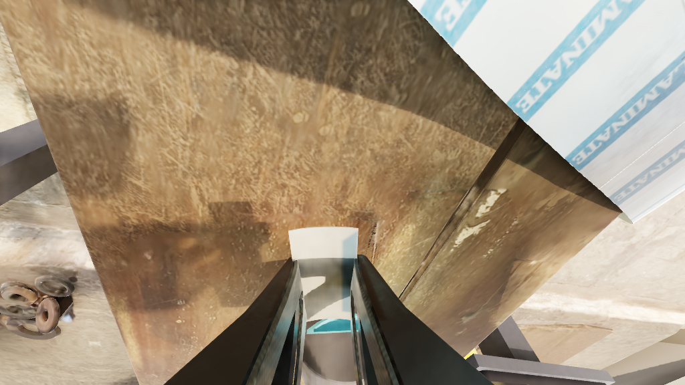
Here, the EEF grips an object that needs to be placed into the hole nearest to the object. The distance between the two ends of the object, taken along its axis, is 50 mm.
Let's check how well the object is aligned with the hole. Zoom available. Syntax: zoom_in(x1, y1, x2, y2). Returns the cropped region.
zoom_in(220, 170, 410, 360)
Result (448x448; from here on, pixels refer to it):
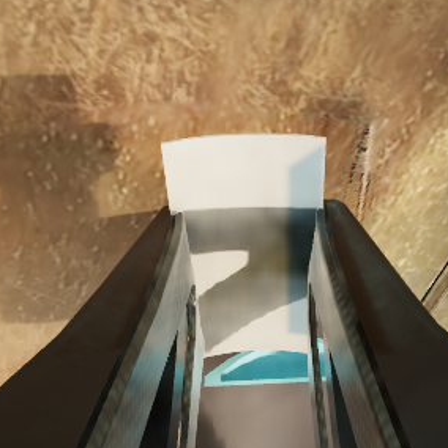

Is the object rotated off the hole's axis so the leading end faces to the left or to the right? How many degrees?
1 degree right

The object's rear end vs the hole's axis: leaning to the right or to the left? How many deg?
1 degree left

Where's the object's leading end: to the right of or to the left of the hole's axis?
Left

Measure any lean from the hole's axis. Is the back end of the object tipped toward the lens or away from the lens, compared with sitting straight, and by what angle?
Away from the lens, 3°

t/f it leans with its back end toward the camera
false

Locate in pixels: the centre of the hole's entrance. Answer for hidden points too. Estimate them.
(296, 358)

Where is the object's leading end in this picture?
(253, 353)

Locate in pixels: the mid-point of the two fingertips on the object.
(248, 237)

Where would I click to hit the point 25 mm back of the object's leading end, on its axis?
(249, 259)

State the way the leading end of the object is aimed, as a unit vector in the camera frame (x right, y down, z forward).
[0.00, 0.86, 0.52]

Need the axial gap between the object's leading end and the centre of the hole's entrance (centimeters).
0.3

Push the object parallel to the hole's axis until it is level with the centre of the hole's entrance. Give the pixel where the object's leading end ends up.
(254, 362)

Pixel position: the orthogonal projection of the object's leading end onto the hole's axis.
(296, 349)

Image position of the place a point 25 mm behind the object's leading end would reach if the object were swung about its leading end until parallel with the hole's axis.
(250, 267)
